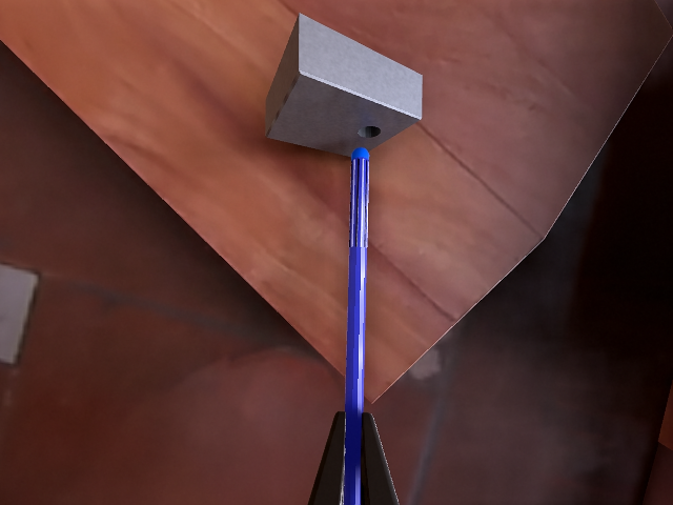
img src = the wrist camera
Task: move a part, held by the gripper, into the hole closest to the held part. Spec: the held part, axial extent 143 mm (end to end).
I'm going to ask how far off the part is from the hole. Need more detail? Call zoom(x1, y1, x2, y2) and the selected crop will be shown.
zoom(280, 80, 440, 240)
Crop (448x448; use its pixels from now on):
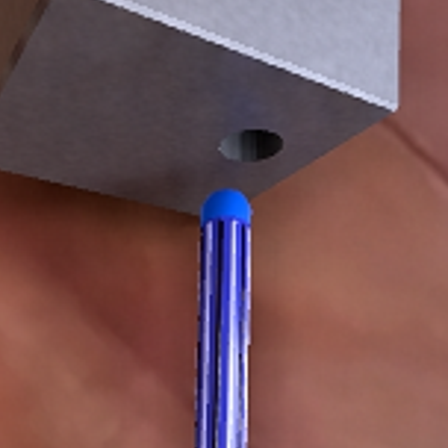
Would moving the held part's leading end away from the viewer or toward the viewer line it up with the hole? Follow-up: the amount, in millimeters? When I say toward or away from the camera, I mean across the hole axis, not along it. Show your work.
Leading end at (226, 198), hole at (251, 146)
Gap along the axis ≈ 4.6 mm
Pushed straight in, it lands at (226, 165)
Its miss has a component of 17.7 px away from the viewer
Scale that way ≈ 3.67 px/mm
Offset = 17.7 / 3.67 = 4.8 mm
Answer: 4.8 mm toward
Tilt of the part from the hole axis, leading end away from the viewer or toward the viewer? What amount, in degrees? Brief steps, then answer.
If it were straight, the part would be seen about 67° from end-on
It's seen about 63° from end-on
Its back end leans 67 - 63 = 4° toward the viewer, so its leading end points away from the viewer
Answer: 4° away
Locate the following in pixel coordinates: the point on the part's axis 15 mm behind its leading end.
(223, 306)
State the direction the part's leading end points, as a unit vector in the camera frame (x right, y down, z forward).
[0.03, -1.00, 0.07]
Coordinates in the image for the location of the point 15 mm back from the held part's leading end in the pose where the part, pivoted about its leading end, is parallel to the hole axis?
(225, 309)
